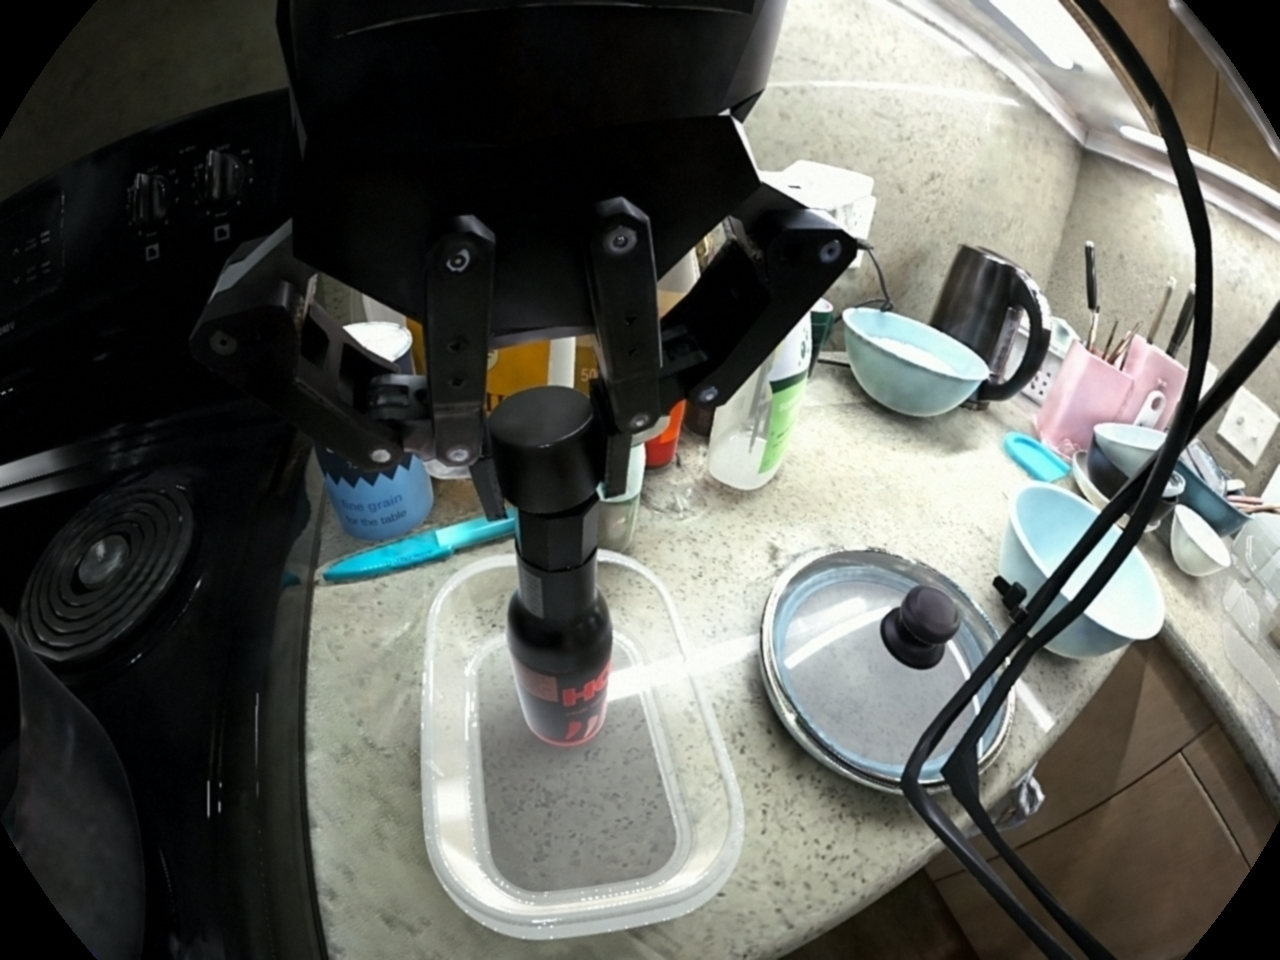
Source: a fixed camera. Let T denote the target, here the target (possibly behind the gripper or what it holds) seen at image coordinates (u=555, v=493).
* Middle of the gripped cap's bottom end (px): [550, 476]
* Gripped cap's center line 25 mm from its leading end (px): [541, 414]
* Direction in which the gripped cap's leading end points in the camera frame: [0.00, 0.74, 0.68]
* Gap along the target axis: 3.3 mm
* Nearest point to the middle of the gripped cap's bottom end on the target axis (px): [555, 485]
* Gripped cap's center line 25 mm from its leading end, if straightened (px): [551, 410]
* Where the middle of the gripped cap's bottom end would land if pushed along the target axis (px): [550, 484]
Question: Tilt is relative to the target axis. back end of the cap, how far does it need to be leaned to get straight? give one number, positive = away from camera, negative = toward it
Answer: +4°
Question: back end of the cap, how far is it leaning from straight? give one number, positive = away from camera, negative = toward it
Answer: -4°
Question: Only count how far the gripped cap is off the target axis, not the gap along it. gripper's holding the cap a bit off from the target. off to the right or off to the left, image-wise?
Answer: to the left
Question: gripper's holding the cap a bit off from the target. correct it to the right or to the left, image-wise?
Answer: to the right
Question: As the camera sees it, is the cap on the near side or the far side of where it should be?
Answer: the far side
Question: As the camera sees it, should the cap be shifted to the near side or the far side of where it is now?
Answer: the near side
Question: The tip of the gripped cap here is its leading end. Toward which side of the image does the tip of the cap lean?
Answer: Right
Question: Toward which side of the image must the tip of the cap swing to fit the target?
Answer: Left
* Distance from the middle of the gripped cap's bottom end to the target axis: 4.9 mm
